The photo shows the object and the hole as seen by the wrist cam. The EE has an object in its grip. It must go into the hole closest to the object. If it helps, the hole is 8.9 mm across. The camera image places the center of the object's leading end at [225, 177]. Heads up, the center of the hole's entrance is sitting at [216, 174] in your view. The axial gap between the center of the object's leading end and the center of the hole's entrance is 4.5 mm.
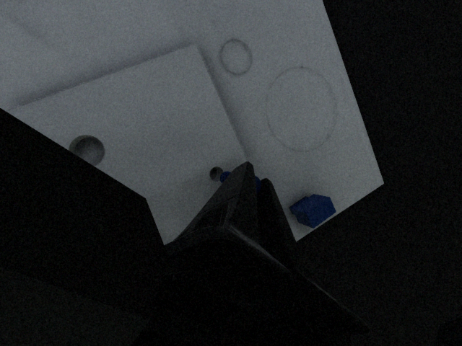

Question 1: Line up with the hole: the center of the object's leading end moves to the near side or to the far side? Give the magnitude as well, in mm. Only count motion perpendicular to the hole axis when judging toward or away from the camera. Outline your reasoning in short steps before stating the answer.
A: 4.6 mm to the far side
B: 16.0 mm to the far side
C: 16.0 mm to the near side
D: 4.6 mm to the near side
Leading end at [225, 177], hole at [216, 174]
Gap along the axis ≈ 4.5 mm
Pushed straight in, it lands at [223, 177]
Its miss has a component of 7.0 px to the far side
Scale that way ≈ 1.53 px/mm
Offset = 7.0 / 1.53 = 4.6 mm
=> D
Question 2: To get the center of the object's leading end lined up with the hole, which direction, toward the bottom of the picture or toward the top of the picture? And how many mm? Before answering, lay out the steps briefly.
Leading end at [225, 177], hole at [216, 174]
Gap along the axis ≈ 4.5 mm
Pushed straight in, it lands at [223, 177]
Its miss has a component of 1.7 px toward the bottom of the picture
Scale that way ≈ 1.6 px/mm
Offset = 1.7 / 1.6 = 1.1 mm
=> Up, 1.1 mm
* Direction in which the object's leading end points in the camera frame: [-0.51, -0.16, 0.84]
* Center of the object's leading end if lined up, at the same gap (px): [218, 174]
